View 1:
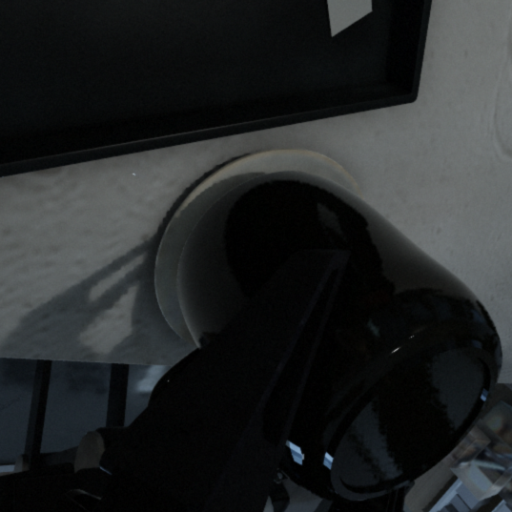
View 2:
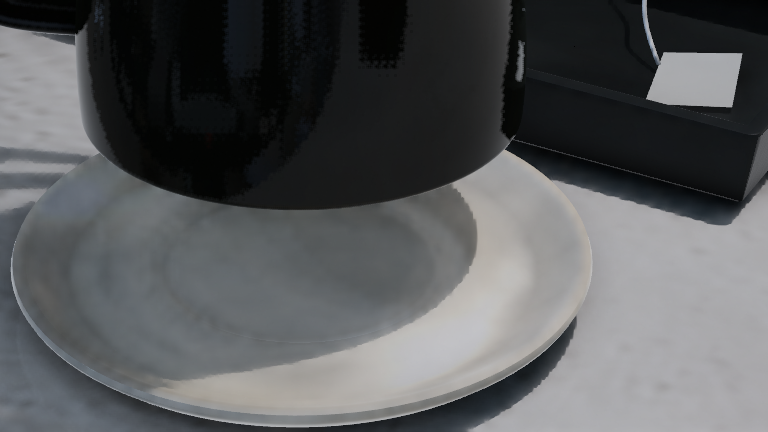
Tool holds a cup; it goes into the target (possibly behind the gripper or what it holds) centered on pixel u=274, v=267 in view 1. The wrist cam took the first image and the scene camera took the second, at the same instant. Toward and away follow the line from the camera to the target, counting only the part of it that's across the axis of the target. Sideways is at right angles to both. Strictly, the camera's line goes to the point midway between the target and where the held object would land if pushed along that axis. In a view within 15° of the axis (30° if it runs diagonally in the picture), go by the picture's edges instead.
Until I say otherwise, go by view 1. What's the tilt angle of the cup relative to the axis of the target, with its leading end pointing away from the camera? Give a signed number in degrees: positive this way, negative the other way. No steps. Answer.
3

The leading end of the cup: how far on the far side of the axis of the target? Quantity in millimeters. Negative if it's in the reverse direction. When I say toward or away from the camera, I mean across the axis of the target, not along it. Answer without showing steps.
-16

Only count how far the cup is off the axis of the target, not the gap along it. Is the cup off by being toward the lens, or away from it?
Toward the lens, 16 mm.
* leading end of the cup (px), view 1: (278, 272)
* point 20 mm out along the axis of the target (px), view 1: (293, 288)
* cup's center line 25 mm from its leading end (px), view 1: (305, 301)
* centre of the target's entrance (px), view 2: (302, 245)
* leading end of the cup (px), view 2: (302, 110)
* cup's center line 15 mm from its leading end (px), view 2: (301, 41)
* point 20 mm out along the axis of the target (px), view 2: (301, 158)
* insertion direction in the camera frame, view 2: [-0.01, 0.85, 0.52]
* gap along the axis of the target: 22 mm
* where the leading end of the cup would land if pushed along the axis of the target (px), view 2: (303, 205)
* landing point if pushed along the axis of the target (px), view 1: (258, 248)

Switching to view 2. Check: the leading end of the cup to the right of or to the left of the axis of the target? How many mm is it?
0 mm
